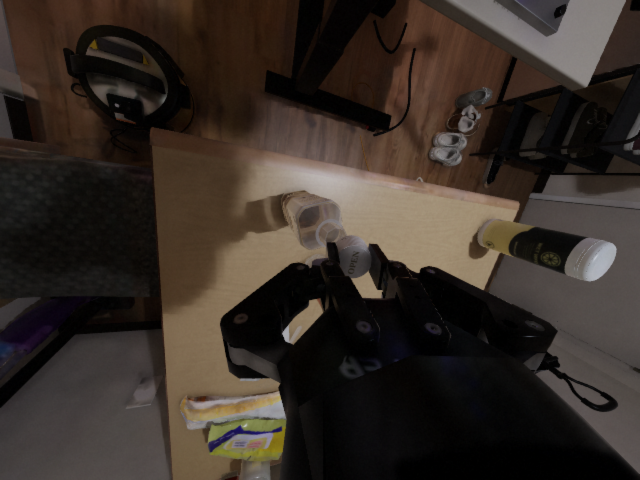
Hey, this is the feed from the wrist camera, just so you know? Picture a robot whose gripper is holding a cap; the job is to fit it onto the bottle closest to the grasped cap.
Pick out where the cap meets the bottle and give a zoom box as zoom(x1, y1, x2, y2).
zoom(290, 210, 390, 310)
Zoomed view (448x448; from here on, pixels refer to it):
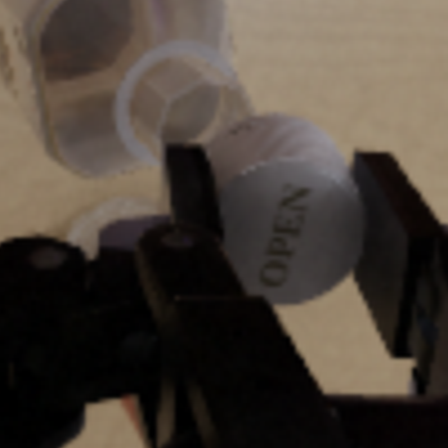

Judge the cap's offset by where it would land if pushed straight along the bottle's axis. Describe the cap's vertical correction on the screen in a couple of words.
Move it up

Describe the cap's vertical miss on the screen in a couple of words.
Too far down

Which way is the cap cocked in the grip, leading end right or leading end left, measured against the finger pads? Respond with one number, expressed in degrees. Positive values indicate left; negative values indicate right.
-0.4

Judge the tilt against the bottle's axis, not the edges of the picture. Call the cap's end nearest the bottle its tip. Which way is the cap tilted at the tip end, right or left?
Right
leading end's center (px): [268, 187]
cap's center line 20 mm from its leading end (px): [284, 232]
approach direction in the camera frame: [-0.29, -0.31, 0.91]
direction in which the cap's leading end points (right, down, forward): [0.00, -0.35, 0.94]
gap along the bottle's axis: 29.4 mm
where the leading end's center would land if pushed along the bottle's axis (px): [213, 140]
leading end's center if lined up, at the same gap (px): [262, 175]
